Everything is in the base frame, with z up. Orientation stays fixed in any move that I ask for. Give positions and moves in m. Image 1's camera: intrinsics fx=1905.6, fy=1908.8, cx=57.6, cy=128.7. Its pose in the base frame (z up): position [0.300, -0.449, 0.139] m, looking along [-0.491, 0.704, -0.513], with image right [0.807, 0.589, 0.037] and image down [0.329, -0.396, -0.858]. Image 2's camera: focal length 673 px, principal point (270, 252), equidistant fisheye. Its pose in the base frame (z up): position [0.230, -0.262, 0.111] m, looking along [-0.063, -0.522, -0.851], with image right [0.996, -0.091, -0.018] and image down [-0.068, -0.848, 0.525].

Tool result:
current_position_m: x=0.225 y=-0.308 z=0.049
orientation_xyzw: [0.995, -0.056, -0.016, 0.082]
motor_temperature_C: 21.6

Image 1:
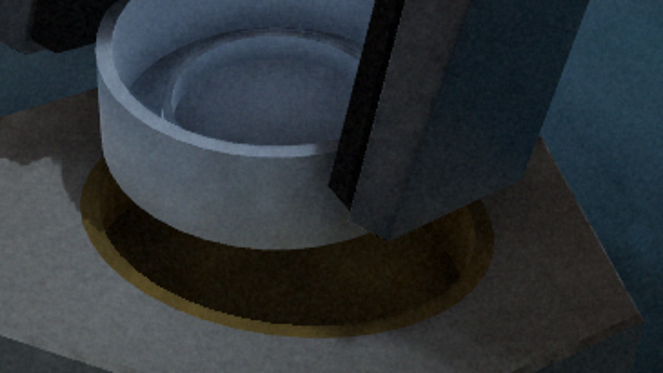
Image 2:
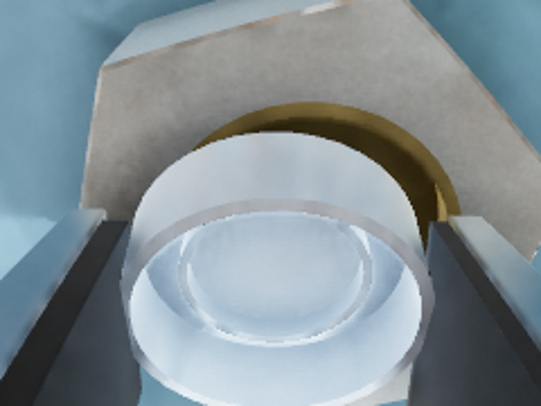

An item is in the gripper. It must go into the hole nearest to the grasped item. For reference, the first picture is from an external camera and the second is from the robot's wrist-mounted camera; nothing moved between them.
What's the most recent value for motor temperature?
21.6 C
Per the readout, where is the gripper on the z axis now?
0.049 m
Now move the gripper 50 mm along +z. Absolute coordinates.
x=0.225 y=-0.308 z=0.099
